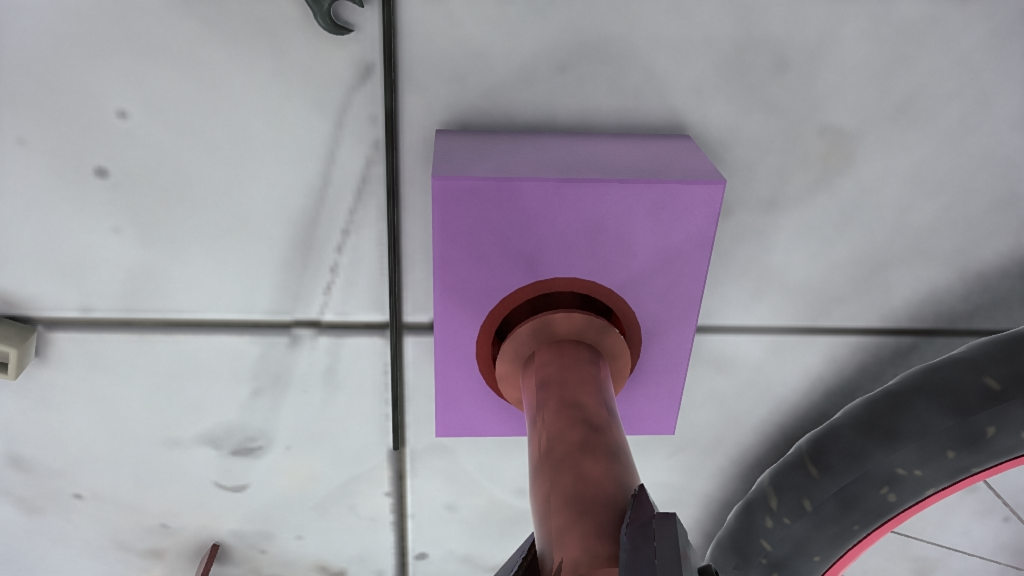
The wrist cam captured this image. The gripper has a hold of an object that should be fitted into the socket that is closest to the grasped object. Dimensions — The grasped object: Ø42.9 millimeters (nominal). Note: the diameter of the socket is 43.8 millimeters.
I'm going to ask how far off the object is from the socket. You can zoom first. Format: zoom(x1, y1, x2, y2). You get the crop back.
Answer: zoom(350, 140, 770, 560)
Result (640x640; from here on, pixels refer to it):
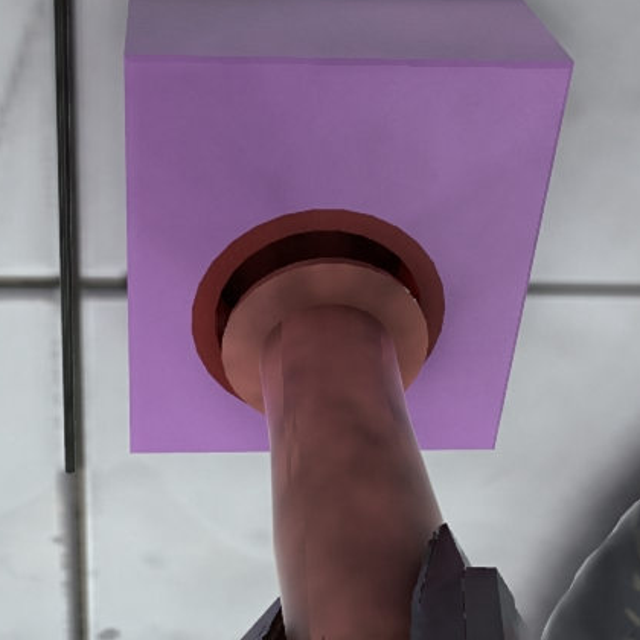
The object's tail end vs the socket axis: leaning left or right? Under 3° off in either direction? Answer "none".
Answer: none
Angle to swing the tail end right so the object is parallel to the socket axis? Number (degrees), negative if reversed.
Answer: +1
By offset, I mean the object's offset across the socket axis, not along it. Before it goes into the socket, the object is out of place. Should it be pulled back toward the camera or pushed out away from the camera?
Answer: Pulled back
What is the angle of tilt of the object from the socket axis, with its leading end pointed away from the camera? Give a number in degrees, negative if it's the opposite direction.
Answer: -1
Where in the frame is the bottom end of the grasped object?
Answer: (323, 340)
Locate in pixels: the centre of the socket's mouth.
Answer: (318, 319)
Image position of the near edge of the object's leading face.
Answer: (307, 258)
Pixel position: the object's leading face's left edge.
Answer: (224, 359)
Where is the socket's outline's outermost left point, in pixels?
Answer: (216, 339)
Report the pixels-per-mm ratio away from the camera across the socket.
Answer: 3.8
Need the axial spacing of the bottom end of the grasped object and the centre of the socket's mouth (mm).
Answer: 3.2 mm
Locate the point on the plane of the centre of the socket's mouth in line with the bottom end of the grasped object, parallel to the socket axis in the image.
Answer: (321, 331)
